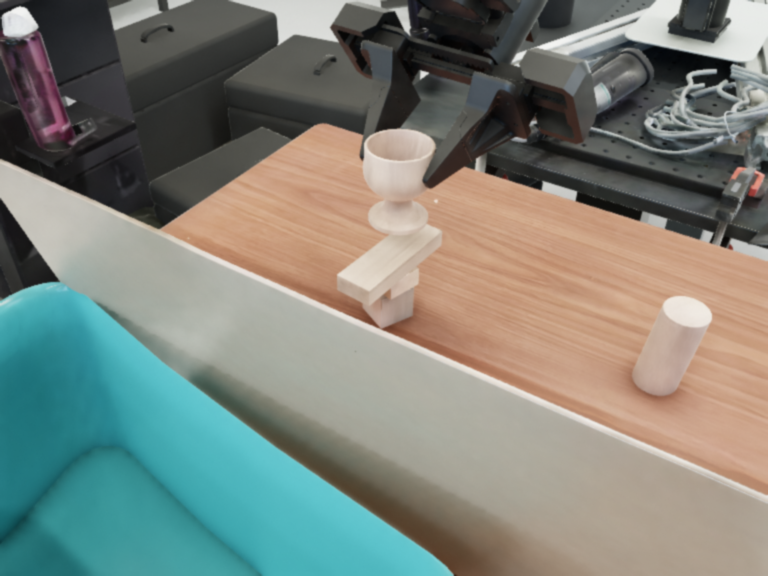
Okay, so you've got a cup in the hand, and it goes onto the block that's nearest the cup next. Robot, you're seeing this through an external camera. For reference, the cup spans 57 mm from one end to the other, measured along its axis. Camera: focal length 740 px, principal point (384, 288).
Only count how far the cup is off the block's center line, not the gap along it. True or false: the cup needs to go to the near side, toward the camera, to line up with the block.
False

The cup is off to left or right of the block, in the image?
Right
